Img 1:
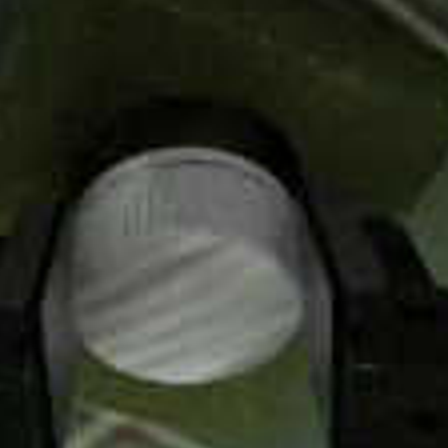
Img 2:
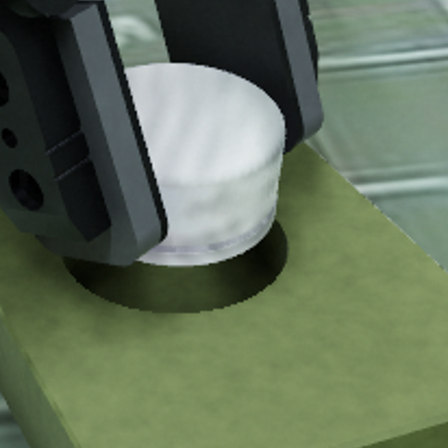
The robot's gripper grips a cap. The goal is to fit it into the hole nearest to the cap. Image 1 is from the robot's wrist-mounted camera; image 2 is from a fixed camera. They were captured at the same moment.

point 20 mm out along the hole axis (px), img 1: (189, 287)

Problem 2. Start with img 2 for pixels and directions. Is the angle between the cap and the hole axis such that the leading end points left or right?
left

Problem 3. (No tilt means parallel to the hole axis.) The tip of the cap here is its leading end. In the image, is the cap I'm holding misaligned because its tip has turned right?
No
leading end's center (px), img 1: (185, 230)
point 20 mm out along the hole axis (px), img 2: (172, 135)
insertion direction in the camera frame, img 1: [-0.03, -0.51, 0.86]
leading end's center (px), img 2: (170, 200)
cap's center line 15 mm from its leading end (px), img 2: (177, 121)
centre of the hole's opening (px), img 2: (172, 243)

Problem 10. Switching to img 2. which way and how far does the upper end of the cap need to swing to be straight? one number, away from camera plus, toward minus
+4°

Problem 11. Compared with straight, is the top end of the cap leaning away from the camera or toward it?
Toward
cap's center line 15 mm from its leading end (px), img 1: (188, 310)
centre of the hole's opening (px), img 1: (184, 195)
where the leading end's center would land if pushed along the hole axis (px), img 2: (170, 243)
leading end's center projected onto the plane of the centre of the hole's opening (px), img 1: (183, 194)
